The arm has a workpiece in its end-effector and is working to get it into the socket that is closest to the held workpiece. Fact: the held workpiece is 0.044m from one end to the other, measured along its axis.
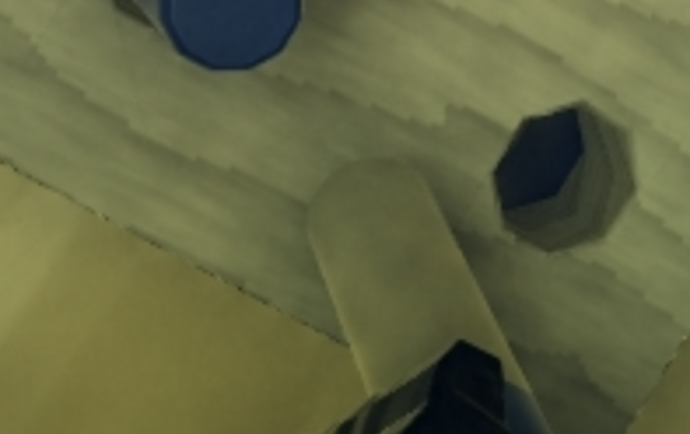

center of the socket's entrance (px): (567, 180)
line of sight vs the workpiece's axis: 31.9°
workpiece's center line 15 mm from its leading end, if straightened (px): (429, 280)
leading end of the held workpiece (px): (369, 213)
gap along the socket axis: 2.9 mm
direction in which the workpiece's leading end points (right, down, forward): [-0.23, -0.42, 0.88]
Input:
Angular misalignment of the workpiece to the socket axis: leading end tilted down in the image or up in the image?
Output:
up
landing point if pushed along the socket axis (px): (358, 201)
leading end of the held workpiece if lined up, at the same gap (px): (581, 191)
